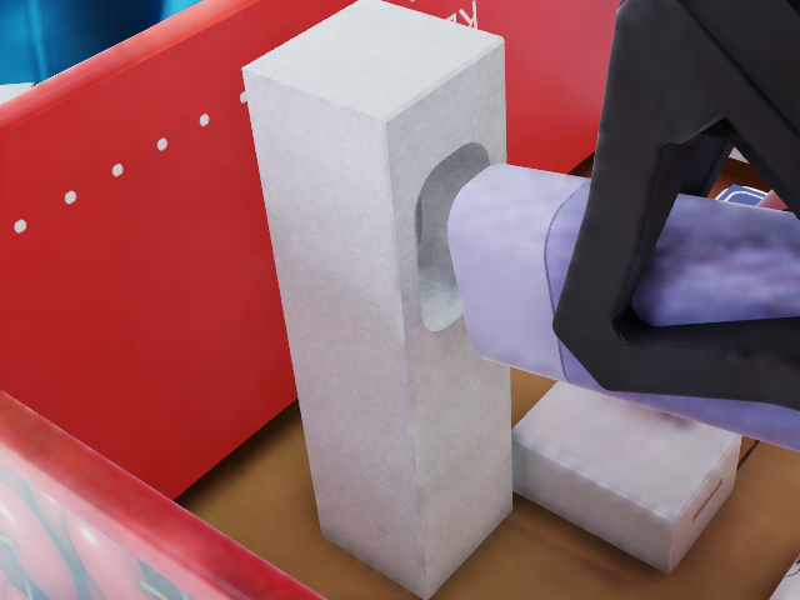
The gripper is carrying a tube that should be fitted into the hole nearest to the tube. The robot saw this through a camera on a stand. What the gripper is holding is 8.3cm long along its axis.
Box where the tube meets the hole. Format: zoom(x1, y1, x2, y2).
zoom(260, 0, 750, 490)
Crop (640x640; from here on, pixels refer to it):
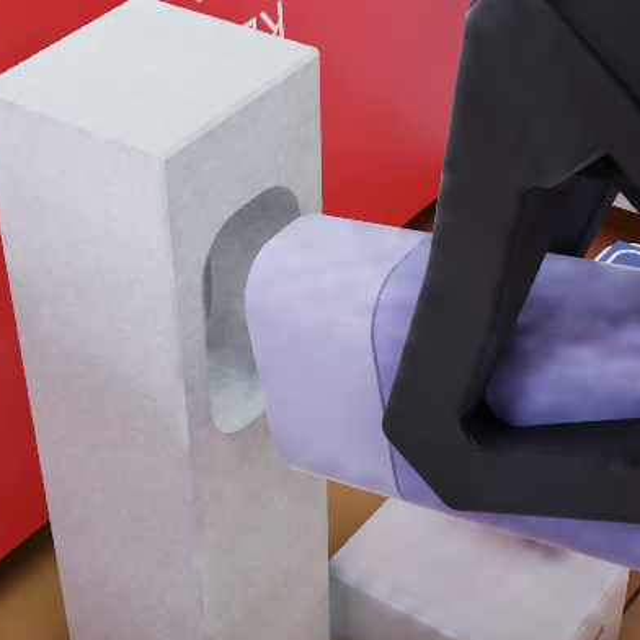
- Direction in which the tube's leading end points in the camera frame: [-0.76, -0.21, 0.62]
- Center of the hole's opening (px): (255, 312)
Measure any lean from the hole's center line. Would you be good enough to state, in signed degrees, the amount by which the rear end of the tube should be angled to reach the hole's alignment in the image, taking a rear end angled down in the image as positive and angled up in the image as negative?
+8°
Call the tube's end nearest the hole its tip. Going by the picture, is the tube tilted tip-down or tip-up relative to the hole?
tip-down
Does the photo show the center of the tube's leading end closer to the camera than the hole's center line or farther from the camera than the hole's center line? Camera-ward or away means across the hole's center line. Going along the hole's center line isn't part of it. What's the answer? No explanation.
Closer
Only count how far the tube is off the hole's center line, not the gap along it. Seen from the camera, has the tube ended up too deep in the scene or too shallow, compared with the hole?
Too shallow
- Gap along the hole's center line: 10.5 mm
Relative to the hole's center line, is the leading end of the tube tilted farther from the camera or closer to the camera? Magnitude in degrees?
Farther, 6°
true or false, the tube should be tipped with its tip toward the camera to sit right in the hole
true
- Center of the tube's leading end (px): (302, 343)
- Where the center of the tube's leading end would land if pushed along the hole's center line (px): (241, 317)
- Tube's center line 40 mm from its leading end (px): (566, 404)
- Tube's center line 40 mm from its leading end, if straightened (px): (563, 453)
